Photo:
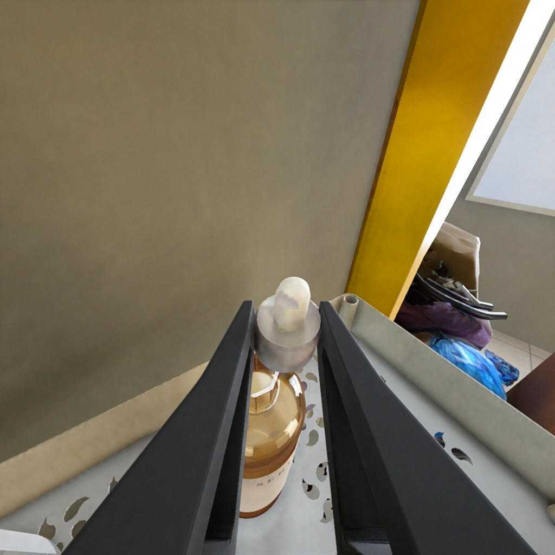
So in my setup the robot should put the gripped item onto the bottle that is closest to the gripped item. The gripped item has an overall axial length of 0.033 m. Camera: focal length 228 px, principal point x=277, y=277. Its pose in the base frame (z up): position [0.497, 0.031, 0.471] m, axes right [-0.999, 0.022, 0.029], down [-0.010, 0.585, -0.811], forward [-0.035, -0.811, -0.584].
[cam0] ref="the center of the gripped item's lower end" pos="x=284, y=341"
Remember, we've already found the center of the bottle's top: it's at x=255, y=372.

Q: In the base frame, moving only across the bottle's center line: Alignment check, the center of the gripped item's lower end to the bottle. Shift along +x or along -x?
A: +x
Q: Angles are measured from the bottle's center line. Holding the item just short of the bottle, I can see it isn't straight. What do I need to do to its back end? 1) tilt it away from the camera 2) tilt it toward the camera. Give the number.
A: 1
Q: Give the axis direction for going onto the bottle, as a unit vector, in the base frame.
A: [0.00, 0.00, -1.00]
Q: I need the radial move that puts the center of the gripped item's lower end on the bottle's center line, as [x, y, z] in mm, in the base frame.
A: [11.7, 4.0, 0.0]
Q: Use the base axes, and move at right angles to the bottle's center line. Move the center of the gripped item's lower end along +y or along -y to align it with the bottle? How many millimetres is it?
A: +y, 4.0 mm
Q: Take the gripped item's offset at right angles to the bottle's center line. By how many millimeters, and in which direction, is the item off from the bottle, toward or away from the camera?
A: 4.1 mm away from the camera
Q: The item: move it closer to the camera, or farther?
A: Closer
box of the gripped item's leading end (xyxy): [253, 315, 315, 372]
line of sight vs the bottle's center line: 32°
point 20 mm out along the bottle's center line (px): x=253, y=342
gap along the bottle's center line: 15.3 mm
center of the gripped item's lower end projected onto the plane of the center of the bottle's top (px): x=282, y=364
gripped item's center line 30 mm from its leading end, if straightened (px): x=288, y=280
